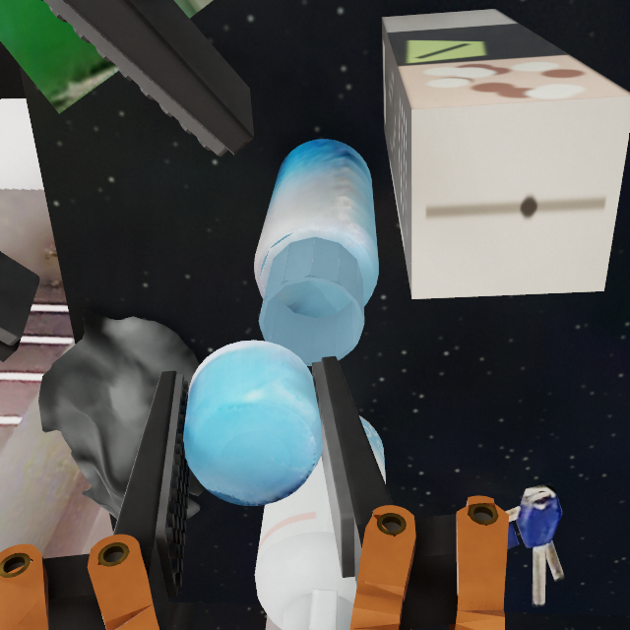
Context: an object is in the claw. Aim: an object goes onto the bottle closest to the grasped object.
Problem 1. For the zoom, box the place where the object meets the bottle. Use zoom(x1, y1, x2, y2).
zoom(80, 180, 440, 540)
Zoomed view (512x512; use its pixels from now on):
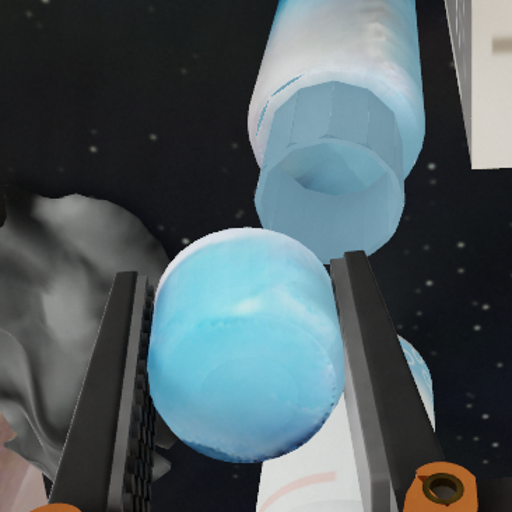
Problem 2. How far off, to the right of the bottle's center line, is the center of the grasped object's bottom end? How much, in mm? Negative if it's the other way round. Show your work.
Leading end at (245, 308), bottle at (328, 203)
Gap along the axis ≈ 15.9 mm
Pushed straight on, it lands at (254, 266)
Its miss has a component of 64.0 px to the left
Scale that way ≈ 4.47 px/mm
Offset = 64.0 / 4.47 = 14.3 mm
=> -14.3
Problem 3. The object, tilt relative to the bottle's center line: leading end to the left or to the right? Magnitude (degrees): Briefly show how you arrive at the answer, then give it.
Leading end at (245, 308)
30 mm back along its center line: (248, 391)
If it were straight, that would be at (226, 406)
The difference has a component of 19.8 px to the right
At about 5.37 px/mm, that's 19.8 / 5.37 = 3.7 mm
Its back end leans asin(3.7 / 30) = 7° that way, so its leading end points to the left
=> 7 degrees left
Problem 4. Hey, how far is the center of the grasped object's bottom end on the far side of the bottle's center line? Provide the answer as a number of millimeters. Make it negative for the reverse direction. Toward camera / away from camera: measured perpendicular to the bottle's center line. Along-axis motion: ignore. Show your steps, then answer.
Leading end at (245, 308), bottle at (328, 203)
Gap along the axis ≈ 15.9 mm
Pushed straight on, it lands at (254, 266)
Its miss has a component of 73.5 px further from the camera
Scale that way ≈ 3.74 px/mm
Offset = 73.5 / 3.74 = 19.7 mm
=> +19.7
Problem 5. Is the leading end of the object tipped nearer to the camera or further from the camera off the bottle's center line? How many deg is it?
8 degrees further
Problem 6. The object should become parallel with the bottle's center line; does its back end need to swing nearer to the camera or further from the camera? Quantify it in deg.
8 degrees further
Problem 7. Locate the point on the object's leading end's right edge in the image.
(334, 316)
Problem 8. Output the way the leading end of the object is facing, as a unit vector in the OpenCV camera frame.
[-0.10, -0.40, 0.91]
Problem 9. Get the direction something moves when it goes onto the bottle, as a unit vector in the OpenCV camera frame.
[0.04, -0.50, 0.86]
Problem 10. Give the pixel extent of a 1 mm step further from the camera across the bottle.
3.9
